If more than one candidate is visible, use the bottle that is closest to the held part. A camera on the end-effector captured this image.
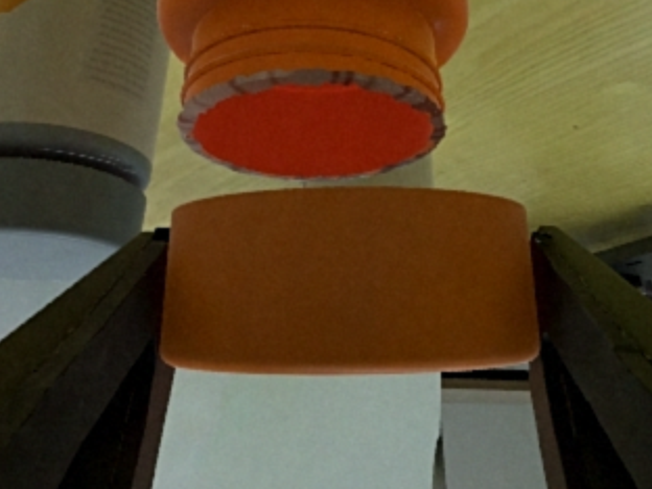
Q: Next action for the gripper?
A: Tilt the held part's tail end 10° toward the camera, pivoting on its leading end. Move the held part 5.3 mm left and 2.8 mm toward the camera. Then slide it straight on.
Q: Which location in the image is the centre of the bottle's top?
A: (313, 137)
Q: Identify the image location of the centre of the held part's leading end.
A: (349, 214)
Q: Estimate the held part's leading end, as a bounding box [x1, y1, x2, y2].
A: [172, 185, 525, 231]
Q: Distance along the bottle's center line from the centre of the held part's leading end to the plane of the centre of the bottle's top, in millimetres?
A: 10.7 mm
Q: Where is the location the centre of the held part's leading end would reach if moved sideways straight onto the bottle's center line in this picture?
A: (312, 208)
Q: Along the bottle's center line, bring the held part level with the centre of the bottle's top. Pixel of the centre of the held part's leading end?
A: (348, 144)
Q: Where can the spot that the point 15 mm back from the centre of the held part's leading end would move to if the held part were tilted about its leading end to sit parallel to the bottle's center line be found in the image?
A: (350, 327)
